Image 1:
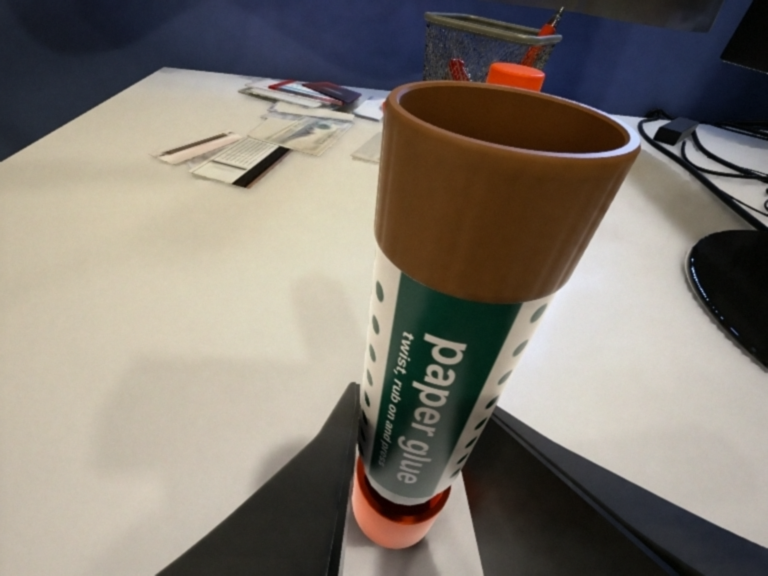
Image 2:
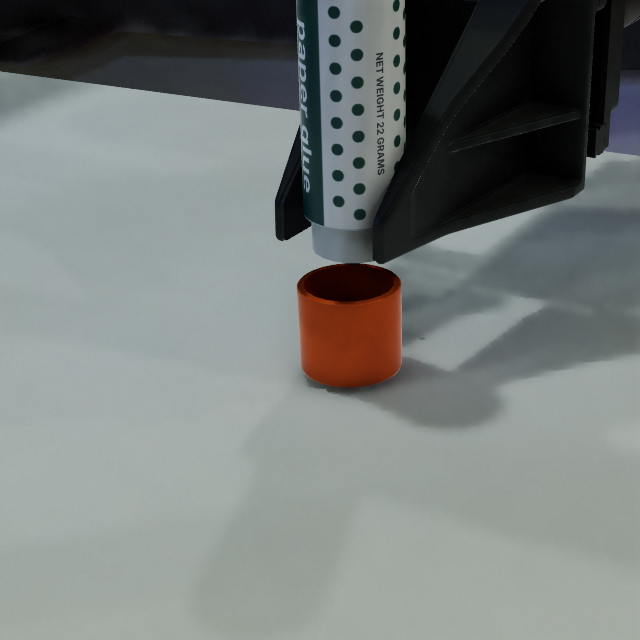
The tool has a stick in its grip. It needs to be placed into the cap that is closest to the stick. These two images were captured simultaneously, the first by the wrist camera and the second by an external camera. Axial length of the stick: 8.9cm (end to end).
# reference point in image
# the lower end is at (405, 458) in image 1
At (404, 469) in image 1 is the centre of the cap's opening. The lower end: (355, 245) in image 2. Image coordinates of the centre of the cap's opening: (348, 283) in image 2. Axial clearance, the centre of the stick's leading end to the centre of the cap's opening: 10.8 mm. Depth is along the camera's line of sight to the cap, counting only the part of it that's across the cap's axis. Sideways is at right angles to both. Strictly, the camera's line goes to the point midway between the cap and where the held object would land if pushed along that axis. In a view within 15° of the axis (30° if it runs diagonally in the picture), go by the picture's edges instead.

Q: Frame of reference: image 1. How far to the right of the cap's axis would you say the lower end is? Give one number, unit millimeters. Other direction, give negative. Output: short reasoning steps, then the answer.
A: Lower end at (405, 458), cap at (404, 469)
Gap along the axis ≈ 10.8 mm
Pushed straight in, it lands at (400, 474)
Its miss has a component of 2.7 px to the left
Scale that way ≈ 3.48 px/mm
Offset = 2.7 / 3.48 = 0.8 mm
=> -0.8
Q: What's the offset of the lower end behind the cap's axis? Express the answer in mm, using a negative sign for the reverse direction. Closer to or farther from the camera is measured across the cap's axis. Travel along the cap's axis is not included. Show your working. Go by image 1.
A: Image 1: lower end at (405, 458), cap at (404, 469)
Image 2: lower end at (355, 245), cap at (348, 283)
Let g be the gap along the axis, d the offset away from image 1's camera, and s the offset to the right in image 1
s ≈ -0.8 mm
In image 1 it looks 2.6 mm out along the axis: 0.41 g + 0.91 d + 0.01 s = 2.6
In image 2 it looks 10.1 mm out along the axis: 0.92 g - 0.23 d + 0.33 s = 10.1
Solving: g = 10.8 mm, d = -2.0 mm
=> -2.0
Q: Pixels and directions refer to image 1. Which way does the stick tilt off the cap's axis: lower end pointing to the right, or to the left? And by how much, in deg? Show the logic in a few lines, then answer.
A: Lower end at (405, 458)
50 mm back along its center line: (441, 336)
If it were straight, that would be at (446, 339)
The difference has a component of 5.5 px to the left
At about 5.53 px/mm, that's 5.5 / 5.53 = 1.0 mm
Its back end leans asin(1.0 / 50) = 1° that way, so its lower end points to the right
=> right, 1°
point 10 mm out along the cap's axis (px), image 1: (410, 454)
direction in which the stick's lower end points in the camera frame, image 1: [-0.10, 0.75, 0.65]
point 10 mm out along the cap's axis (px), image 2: (347, 249)
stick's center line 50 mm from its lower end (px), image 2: (351, 67)
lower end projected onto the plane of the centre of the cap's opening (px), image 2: (356, 282)
